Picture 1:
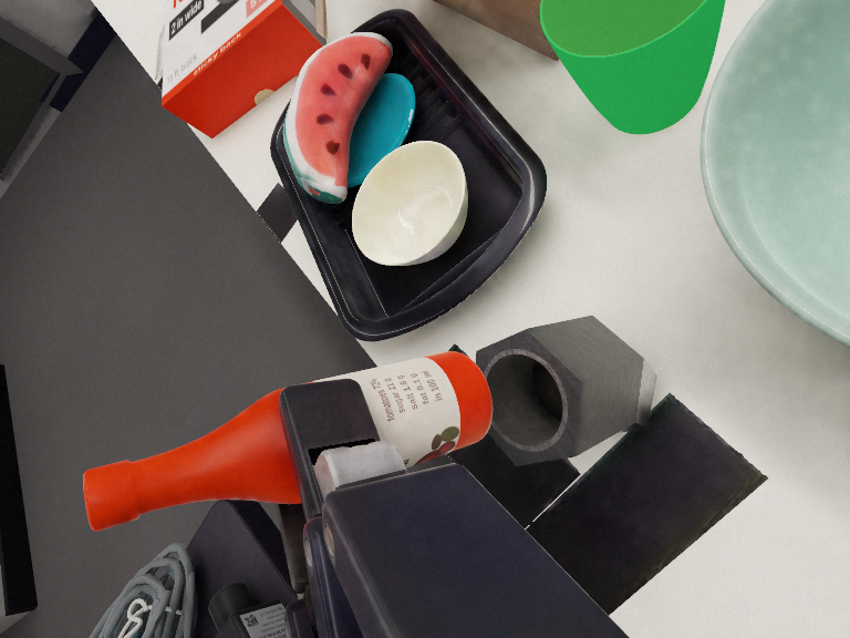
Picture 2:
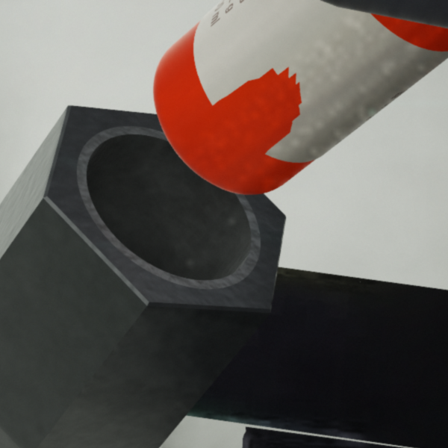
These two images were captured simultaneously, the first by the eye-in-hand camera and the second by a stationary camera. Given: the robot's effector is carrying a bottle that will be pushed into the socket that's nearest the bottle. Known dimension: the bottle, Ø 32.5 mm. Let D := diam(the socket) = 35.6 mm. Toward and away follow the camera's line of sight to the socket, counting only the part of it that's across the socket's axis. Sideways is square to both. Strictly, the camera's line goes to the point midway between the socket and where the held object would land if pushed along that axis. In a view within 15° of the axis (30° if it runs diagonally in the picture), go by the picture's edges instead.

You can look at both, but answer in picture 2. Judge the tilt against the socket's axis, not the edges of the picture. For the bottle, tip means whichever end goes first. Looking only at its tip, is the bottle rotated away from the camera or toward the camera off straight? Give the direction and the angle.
Away from the camera, 4°

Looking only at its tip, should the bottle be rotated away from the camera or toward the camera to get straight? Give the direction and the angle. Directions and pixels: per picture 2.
Toward the camera, 4°

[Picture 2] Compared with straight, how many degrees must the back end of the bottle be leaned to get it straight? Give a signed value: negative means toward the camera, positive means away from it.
+4°

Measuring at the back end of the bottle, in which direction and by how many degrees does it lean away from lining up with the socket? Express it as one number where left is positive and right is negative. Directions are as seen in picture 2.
-10°

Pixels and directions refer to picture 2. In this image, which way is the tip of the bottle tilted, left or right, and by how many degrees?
Left, 10 degrees

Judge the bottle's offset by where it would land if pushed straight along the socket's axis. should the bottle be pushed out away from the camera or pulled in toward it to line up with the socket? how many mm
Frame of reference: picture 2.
pushed out away from the camera, 7.7 mm

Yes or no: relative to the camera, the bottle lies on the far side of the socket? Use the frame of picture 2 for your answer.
No

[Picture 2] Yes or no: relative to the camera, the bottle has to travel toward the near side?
No

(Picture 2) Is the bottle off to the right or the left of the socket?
It's off to the left.

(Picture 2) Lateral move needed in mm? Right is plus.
2.2 mm

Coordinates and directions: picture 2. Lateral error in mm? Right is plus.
-2.2 mm
